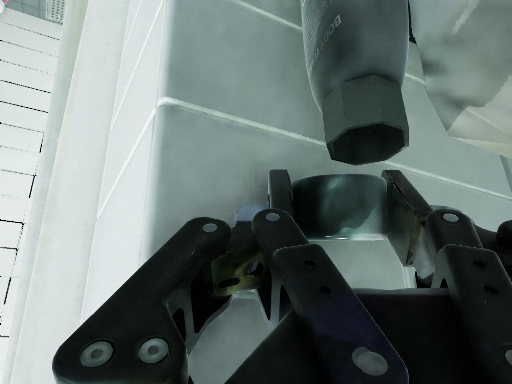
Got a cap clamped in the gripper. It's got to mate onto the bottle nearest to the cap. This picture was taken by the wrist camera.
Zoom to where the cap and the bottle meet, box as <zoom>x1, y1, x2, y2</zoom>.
<zoom>260, 100, 480, 320</zoom>
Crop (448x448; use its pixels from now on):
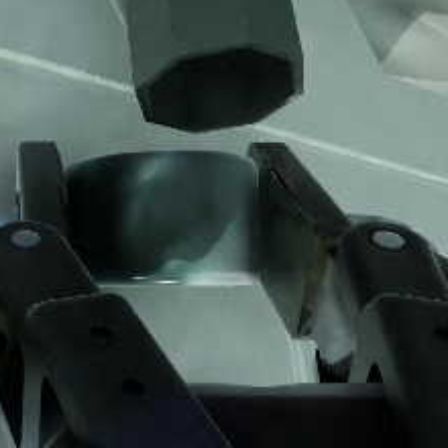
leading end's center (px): [158, 162]
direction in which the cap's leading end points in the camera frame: [-0.01, -0.99, 0.10]
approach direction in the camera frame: [-0.02, -0.91, 0.42]
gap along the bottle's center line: 9.1 mm
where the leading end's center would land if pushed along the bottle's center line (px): [153, 120]
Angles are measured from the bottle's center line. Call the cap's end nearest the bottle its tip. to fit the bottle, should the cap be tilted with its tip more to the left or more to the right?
left
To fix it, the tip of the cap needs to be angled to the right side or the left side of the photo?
It needs to be angled to the left side.
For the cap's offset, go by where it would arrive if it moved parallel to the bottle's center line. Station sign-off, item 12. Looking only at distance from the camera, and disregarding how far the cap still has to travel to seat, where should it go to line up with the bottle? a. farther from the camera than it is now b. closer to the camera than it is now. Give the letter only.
b
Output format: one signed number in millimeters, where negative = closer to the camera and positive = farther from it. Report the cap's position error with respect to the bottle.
6.6
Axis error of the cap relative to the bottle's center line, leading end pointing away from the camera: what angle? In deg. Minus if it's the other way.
-18
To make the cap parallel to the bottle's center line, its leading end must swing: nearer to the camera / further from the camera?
further
